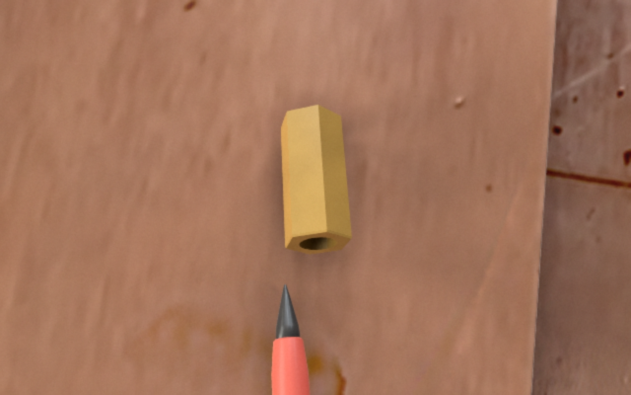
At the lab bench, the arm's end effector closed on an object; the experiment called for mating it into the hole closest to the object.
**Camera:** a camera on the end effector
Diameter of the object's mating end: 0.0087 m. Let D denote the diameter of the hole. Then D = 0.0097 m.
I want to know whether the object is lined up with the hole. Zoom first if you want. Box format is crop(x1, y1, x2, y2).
crop(180, 155, 420, 395)
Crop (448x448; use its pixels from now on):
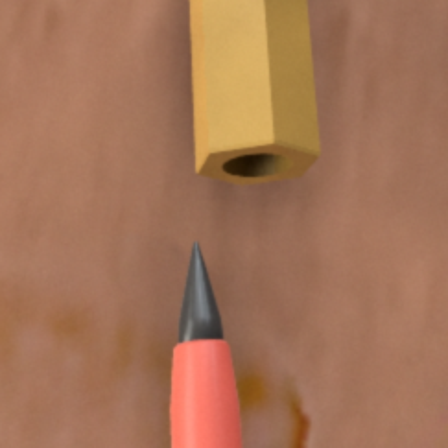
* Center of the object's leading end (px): [195, 242]
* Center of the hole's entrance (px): [257, 165]
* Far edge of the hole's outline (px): [256, 176]
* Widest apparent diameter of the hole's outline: 70 px
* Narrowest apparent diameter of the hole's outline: 23 px
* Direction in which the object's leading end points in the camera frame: [-0.08, -0.92, 0.39]
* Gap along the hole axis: 0.0094 m
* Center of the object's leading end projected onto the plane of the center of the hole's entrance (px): [193, 176]
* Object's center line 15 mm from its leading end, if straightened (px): [199, 355]
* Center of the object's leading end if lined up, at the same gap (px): [261, 232]

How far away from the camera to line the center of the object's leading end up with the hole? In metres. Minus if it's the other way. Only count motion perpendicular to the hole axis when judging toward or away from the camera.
-0.0035

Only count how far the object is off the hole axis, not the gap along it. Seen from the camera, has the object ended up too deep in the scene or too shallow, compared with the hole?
Too deep
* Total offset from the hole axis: 0.0096 m
